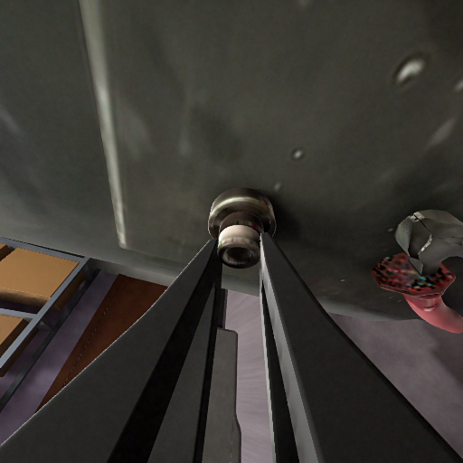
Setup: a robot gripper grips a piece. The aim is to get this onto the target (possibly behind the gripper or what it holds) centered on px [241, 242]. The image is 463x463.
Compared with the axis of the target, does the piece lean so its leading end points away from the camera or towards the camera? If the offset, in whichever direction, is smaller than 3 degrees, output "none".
none
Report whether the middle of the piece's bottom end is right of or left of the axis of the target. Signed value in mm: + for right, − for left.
-0.5
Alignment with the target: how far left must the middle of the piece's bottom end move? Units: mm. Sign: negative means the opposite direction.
-0.5
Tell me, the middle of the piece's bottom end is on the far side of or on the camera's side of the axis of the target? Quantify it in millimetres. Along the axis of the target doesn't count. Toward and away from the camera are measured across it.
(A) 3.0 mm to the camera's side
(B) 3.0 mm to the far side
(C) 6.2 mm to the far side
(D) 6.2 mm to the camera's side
A
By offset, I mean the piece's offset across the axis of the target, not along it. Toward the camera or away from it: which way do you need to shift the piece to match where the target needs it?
Away
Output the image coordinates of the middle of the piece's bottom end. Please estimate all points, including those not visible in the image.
(239, 238)
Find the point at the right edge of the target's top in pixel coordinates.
(264, 242)
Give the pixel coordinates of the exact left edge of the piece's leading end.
(219, 238)
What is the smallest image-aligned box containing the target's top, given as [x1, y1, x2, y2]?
[218, 225, 264, 256]
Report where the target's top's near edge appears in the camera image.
(241, 224)
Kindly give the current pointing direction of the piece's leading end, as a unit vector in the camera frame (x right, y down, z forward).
[0.07, -0.70, 0.71]
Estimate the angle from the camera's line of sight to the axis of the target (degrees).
49 degrees
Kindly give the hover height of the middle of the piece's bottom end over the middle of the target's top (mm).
0.9 mm
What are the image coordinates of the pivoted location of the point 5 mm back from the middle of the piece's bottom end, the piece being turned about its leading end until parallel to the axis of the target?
(239, 248)
